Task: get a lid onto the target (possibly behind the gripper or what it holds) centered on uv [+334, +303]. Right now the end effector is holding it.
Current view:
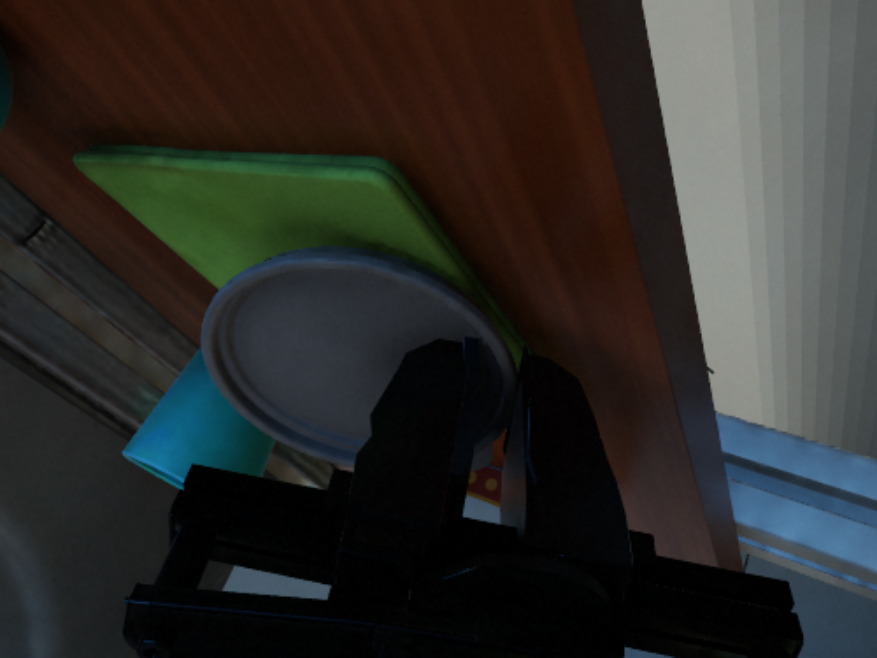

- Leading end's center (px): (362, 351)
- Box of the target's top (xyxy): [55, 155, 608, 449]
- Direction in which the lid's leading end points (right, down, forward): [0.19, -0.61, 0.77]
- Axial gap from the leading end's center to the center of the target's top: 13.5 mm
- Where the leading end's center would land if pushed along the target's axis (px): (389, 295)
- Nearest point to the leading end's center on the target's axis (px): (308, 353)

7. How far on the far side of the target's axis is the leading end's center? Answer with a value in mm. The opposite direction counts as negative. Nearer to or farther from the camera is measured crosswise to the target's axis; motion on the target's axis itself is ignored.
-24.0

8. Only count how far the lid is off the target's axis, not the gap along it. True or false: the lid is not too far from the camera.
True

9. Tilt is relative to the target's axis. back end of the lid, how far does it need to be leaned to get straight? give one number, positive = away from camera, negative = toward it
+25°

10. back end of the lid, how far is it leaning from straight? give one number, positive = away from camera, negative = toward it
-25°
